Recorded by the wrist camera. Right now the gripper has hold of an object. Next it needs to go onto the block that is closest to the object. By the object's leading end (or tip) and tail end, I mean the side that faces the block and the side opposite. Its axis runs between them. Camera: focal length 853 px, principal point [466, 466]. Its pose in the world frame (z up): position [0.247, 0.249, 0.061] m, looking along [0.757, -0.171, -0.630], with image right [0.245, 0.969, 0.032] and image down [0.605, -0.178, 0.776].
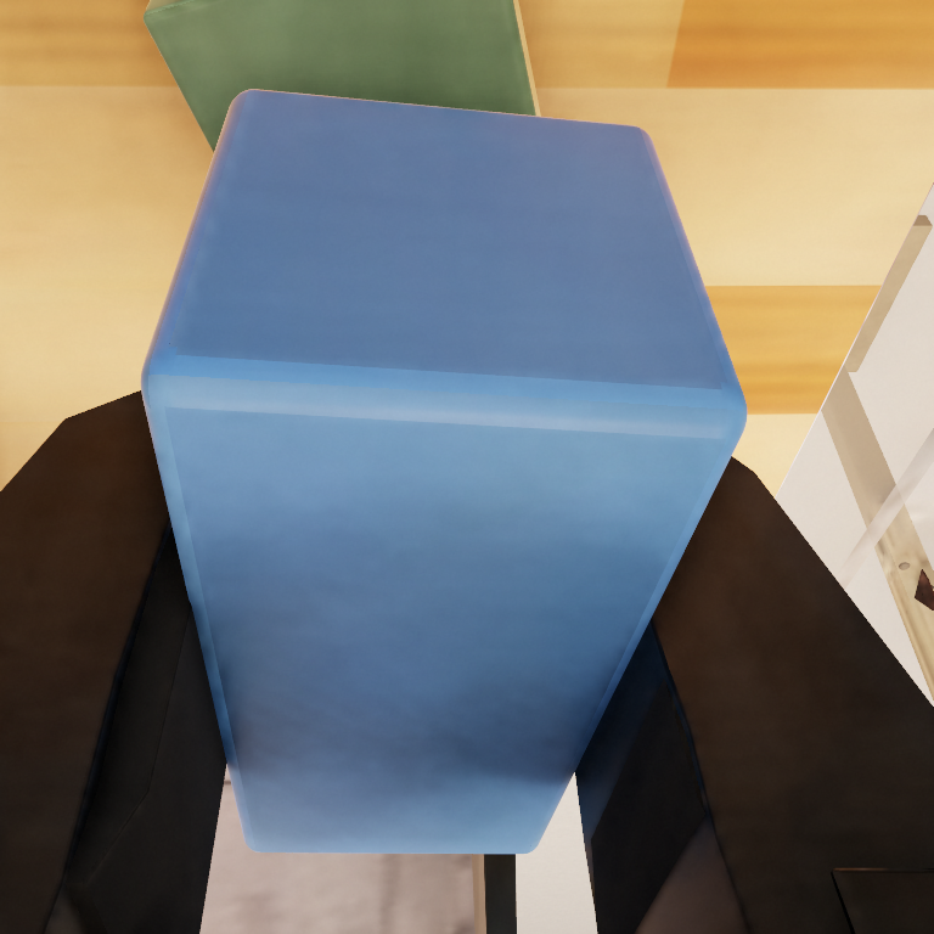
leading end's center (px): [417, 421]
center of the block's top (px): [419, 266]
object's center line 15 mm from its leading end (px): [416, 550]
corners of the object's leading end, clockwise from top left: [231, 77], [653, 118], [519, 610], [277, 602]
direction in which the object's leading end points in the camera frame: [-0.03, -0.72, 0.69]
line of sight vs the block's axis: 38 deg

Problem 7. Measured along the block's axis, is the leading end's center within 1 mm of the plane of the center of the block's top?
no
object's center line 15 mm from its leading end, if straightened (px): [416, 558]
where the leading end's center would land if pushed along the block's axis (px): [418, 291]
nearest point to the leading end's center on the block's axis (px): [419, 397]

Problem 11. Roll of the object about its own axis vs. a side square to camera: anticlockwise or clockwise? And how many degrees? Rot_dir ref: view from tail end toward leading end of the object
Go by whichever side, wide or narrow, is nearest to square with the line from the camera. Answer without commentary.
4 deg clockwise

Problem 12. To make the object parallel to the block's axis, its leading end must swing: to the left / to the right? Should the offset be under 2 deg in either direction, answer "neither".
neither

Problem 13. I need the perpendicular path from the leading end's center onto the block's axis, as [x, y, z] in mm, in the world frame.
[-3.1, 1.1, 0.0]

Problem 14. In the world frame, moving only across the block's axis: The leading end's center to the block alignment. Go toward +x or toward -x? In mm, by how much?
3 mm -x

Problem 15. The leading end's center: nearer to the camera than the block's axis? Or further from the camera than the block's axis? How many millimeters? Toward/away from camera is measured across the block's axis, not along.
3 mm further

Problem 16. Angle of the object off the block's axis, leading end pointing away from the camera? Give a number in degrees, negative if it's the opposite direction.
4

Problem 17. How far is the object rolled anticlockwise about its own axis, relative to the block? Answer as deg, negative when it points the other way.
-21

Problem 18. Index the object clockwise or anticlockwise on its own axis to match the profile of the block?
anticlockwise
